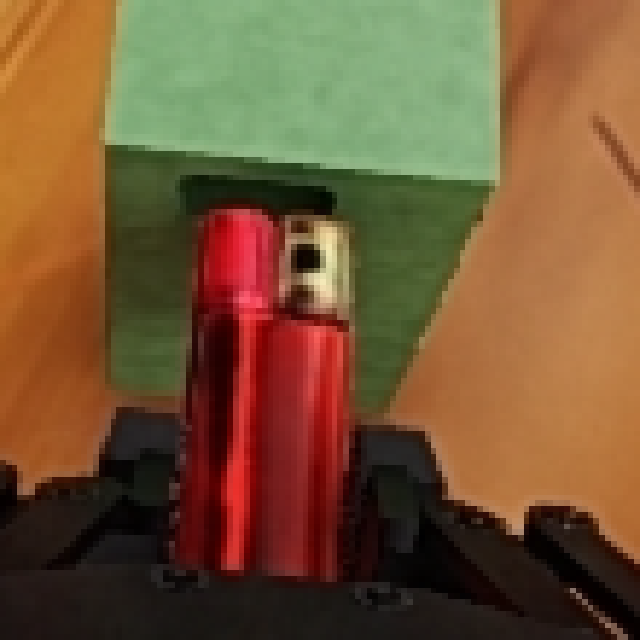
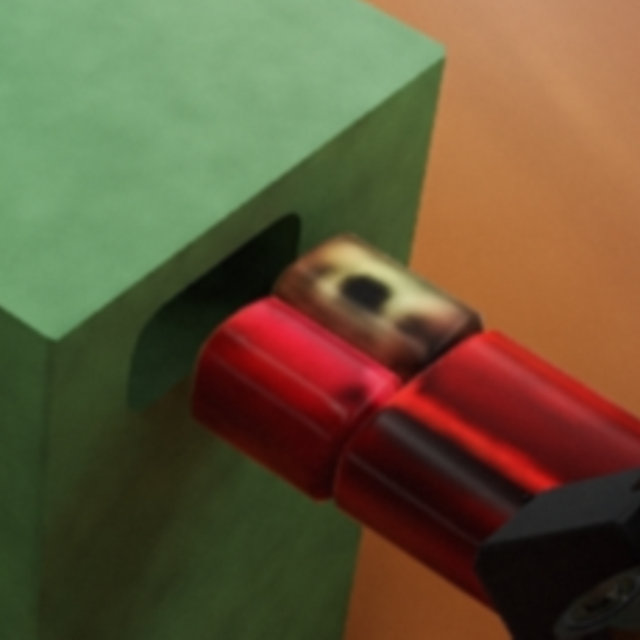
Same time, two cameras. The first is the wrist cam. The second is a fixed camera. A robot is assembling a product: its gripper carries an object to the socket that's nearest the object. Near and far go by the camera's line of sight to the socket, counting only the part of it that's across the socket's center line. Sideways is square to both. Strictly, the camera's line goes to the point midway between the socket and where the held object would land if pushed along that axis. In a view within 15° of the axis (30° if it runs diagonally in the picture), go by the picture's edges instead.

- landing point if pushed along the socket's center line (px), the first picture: x=279, y=210
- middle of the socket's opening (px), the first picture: x=254, y=202
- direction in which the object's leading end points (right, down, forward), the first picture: [0.07, -0.91, 0.41]
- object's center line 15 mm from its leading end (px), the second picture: x=401, y=403
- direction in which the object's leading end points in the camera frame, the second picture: [-0.81, -0.44, 0.39]
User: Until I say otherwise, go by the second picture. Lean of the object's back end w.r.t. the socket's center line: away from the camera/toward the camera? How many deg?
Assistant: toward, 0.6 degrees
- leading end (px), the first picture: x=278, y=224
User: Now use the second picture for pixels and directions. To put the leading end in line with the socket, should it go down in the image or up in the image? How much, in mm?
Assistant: down, 1.6 mm
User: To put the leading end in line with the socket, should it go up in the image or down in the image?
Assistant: down
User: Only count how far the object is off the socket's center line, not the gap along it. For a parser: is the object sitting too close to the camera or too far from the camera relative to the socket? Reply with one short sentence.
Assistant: It is too far from the camera.
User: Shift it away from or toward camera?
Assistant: Toward
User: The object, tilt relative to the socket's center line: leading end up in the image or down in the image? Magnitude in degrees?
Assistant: up, 0.4 degrees
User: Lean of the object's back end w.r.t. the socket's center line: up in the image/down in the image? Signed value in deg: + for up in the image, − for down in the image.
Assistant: -0.4
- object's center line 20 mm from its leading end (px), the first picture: x=268, y=357
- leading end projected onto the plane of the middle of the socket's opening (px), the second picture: x=242, y=301
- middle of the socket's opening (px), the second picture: x=216, y=308
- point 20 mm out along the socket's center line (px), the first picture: x=245, y=335
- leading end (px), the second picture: x=262, y=314
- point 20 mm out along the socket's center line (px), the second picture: x=407, y=429
